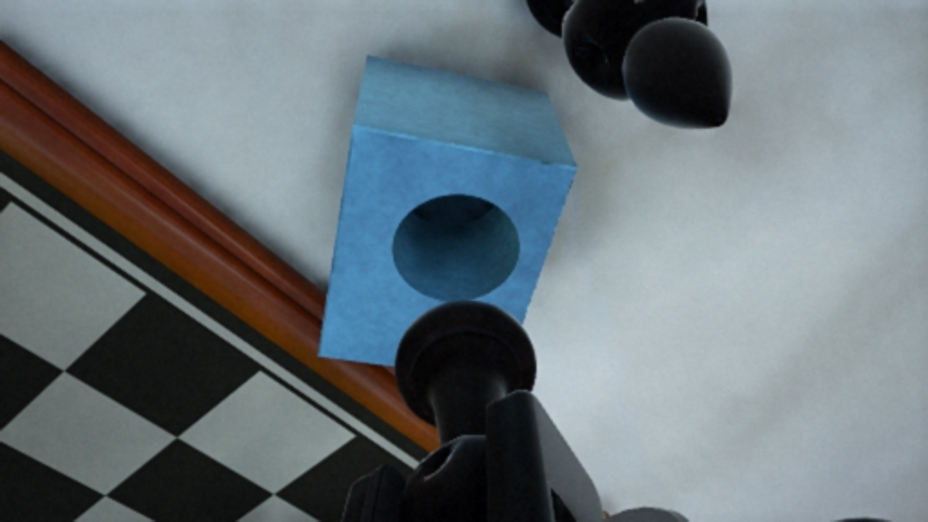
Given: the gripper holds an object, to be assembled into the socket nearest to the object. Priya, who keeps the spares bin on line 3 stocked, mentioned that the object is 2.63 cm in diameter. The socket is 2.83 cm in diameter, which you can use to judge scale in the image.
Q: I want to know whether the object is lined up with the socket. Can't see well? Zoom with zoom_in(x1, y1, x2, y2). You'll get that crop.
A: zoom_in(250, 42, 730, 522)
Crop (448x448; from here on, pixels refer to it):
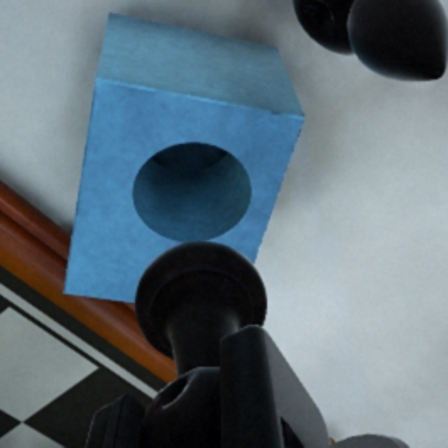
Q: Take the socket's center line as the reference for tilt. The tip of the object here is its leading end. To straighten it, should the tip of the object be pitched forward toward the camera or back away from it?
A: The tip should be pitched forward toward the camera.
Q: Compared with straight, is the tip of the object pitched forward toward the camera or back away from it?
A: The tip is pitched back away from the camera.
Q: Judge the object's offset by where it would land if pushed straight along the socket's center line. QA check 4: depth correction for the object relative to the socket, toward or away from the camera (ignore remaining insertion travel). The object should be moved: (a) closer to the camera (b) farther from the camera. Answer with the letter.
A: a
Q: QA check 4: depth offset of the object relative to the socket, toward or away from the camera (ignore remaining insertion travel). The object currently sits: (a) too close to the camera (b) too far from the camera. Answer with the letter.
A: b
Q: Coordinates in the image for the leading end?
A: (200, 296)
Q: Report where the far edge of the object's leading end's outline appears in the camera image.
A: (204, 350)
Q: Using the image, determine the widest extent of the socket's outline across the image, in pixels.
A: 119
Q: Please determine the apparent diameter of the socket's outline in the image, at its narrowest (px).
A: 99
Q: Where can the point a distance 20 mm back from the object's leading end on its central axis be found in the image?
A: (205, 355)
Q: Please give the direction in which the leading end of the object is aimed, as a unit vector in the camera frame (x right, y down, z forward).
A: [-0.04, -0.38, 0.92]
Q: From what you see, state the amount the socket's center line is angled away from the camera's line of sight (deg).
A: 33
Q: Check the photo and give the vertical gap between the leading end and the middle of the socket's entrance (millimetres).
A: 31.0
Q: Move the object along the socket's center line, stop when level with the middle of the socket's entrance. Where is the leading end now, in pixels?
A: (194, 210)
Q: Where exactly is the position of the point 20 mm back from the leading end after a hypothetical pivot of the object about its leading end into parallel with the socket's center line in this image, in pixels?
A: (205, 372)
